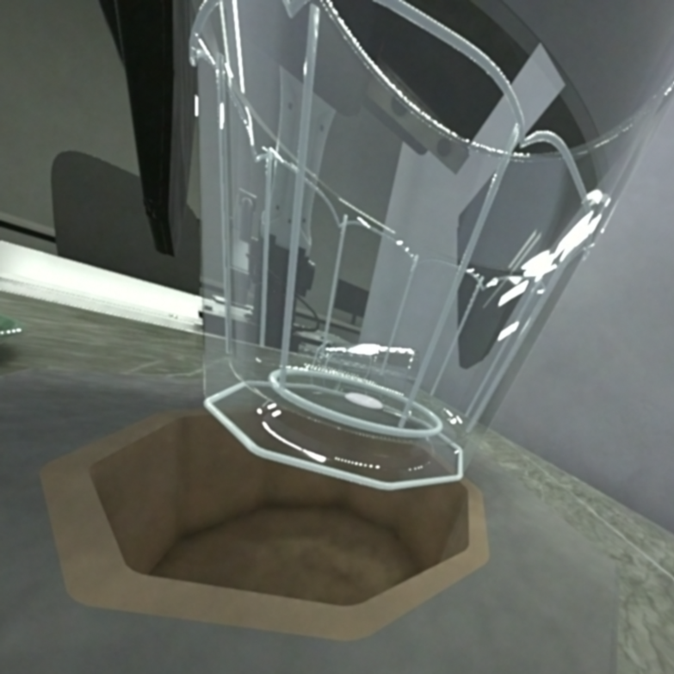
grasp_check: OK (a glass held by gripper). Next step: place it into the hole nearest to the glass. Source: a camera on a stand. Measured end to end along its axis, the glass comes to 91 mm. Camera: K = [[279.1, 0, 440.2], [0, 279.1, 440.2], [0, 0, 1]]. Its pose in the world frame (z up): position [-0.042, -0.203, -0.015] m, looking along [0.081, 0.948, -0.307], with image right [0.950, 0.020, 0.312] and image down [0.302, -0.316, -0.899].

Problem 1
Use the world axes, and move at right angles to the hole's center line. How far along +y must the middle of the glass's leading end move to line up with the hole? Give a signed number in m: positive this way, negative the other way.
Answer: -0.013
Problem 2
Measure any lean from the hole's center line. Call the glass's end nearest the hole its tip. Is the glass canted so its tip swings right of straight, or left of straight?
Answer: Left
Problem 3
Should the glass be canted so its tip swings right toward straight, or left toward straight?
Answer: Right
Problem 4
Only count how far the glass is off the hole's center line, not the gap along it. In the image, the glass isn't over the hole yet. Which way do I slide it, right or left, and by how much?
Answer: Left, 4 mm
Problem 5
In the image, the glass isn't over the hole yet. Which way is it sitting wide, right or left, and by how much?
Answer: Right, 4 mm
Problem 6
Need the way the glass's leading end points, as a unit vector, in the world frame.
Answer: [-0.03, -0.03, -1.00]
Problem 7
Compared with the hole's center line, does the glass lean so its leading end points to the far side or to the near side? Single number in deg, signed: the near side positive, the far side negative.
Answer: +1
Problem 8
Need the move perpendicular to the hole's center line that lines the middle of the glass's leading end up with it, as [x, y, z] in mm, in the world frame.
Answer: [-0.8, -13.0, 0.0]
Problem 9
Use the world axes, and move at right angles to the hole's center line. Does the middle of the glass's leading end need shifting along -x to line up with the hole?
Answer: Yes
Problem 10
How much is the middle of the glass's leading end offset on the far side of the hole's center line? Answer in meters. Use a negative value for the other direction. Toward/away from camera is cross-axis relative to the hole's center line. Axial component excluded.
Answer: +0.012
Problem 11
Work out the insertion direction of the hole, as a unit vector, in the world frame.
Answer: [0.00, 0.00, -1.00]
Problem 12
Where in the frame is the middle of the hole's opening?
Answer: (330, 467)
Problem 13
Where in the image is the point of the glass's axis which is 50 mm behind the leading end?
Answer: (414, 224)
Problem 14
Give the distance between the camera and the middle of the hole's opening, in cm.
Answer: 7.1 cm
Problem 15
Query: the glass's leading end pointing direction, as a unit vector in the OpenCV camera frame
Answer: [-0.34, 0.90, 0.27]
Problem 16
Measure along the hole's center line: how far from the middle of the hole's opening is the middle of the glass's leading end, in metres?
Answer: 0.006 m
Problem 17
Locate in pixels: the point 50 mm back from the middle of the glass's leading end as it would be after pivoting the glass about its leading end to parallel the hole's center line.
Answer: (406, 218)
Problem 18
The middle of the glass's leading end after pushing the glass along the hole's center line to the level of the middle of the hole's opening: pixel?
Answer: (351, 449)
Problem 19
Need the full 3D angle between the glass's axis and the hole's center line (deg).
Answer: 3 deg
